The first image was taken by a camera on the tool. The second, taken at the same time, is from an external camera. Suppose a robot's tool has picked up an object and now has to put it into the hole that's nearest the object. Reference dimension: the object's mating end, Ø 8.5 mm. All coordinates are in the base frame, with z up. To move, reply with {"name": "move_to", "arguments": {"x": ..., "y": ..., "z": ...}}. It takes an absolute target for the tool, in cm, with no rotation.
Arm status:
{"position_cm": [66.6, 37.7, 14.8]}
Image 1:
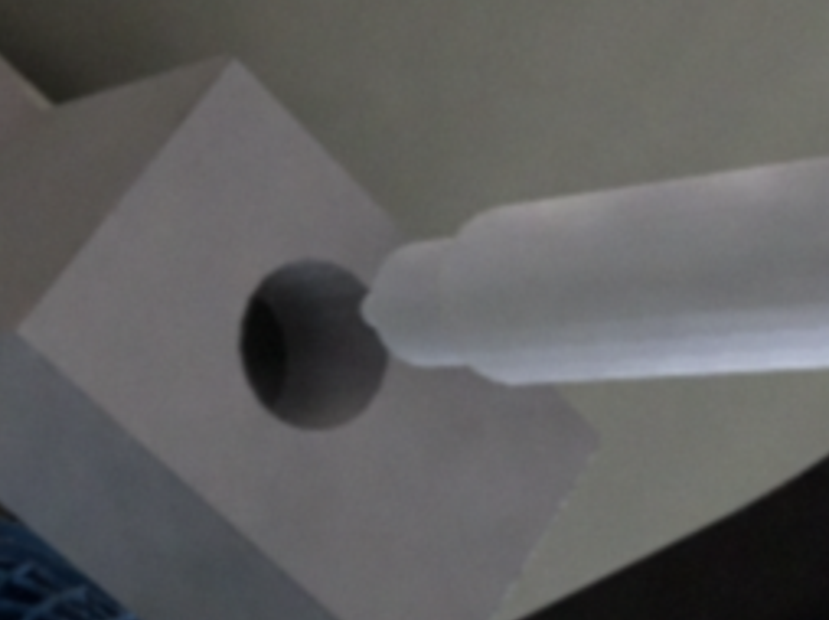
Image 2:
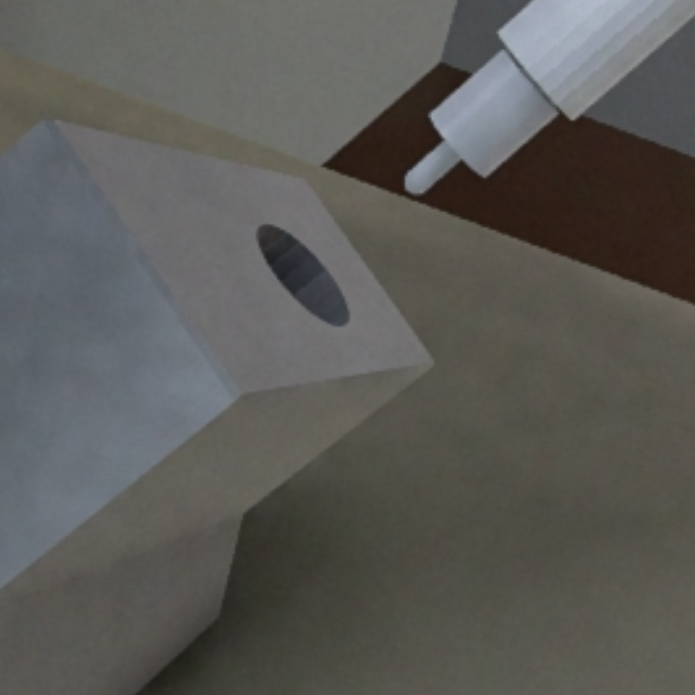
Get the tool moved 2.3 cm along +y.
{"name": "move_to", "arguments": {"x": 66.6, "y": 40.0, "z": 14.8}}
